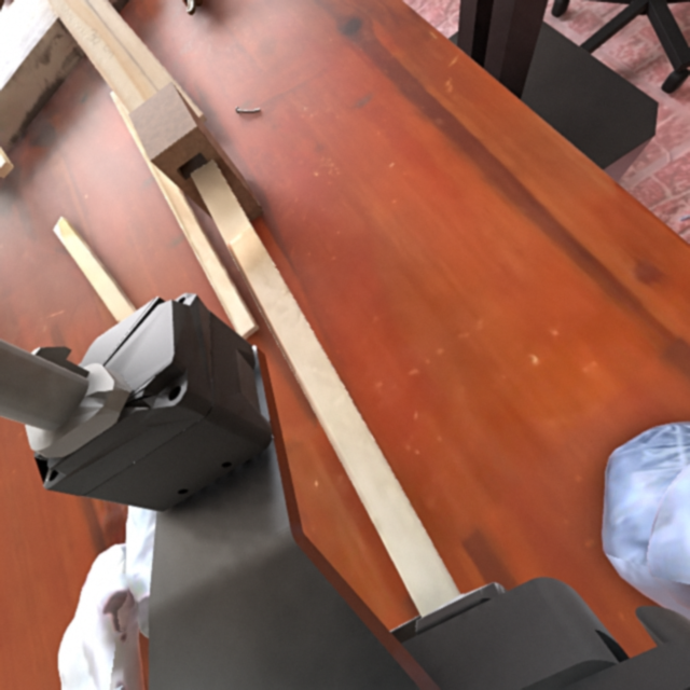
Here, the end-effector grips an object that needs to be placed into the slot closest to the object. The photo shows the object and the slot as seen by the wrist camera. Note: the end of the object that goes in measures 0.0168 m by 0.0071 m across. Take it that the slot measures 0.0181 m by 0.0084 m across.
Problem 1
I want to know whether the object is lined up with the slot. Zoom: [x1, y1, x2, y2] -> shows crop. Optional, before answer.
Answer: [140, 130, 250, 240]
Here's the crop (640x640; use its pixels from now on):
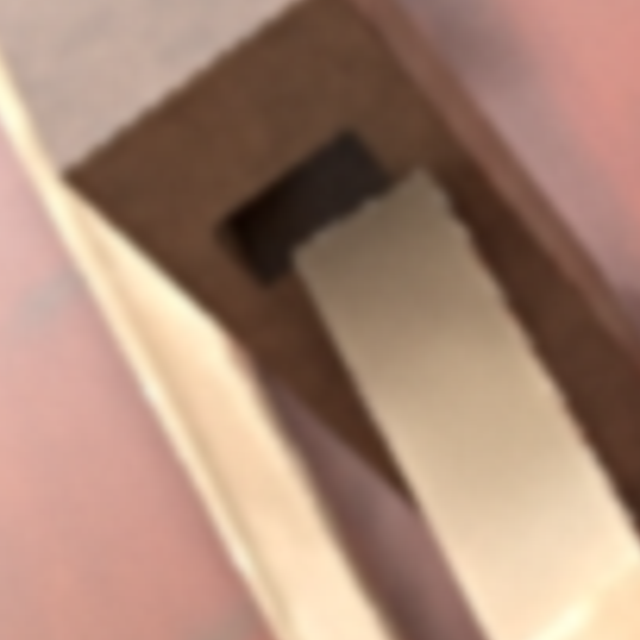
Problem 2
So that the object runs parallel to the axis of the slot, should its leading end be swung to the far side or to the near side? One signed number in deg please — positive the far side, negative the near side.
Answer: 1
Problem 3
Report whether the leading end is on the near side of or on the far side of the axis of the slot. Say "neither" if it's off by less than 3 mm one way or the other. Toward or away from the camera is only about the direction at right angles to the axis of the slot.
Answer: far side
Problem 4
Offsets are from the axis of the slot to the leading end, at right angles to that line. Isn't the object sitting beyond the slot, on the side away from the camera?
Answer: Yes
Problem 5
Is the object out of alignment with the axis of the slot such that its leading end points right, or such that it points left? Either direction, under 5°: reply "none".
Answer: none
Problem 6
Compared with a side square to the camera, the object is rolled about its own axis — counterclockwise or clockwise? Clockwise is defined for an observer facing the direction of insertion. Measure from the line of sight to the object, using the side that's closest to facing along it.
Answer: counterclockwise
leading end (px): [372, 230]
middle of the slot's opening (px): [305, 210]
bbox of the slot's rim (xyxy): [215, 130, 392, 286]
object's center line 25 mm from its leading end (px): [462, 396]
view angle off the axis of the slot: 37°
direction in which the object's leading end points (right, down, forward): [-0.49, -0.82, 0.30]
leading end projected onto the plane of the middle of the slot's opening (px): [369, 225]
